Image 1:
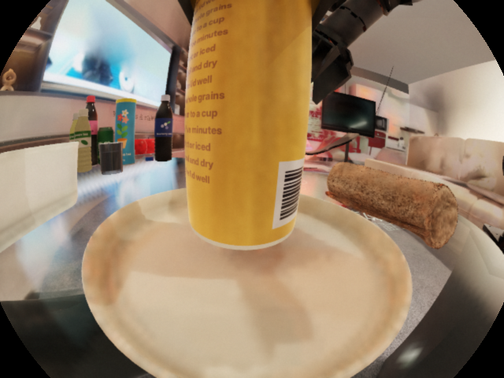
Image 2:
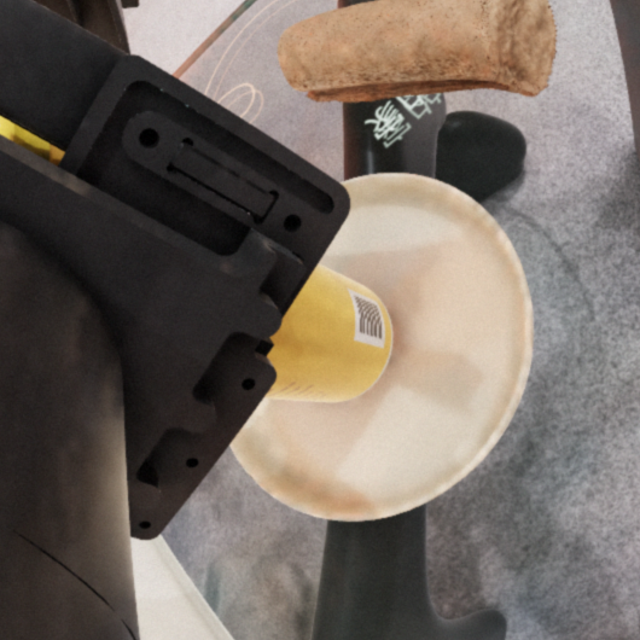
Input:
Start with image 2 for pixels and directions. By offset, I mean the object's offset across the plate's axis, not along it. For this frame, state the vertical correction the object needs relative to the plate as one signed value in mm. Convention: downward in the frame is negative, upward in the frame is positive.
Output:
+2.7 mm
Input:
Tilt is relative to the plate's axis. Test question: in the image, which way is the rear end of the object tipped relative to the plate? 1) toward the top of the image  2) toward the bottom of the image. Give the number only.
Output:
2
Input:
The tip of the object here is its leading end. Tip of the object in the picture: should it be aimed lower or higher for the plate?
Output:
lower
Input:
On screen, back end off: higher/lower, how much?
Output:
Lower, 2°
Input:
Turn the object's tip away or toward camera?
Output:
toward
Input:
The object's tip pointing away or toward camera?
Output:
away
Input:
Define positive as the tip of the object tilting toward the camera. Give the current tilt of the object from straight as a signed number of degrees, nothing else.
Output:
-5
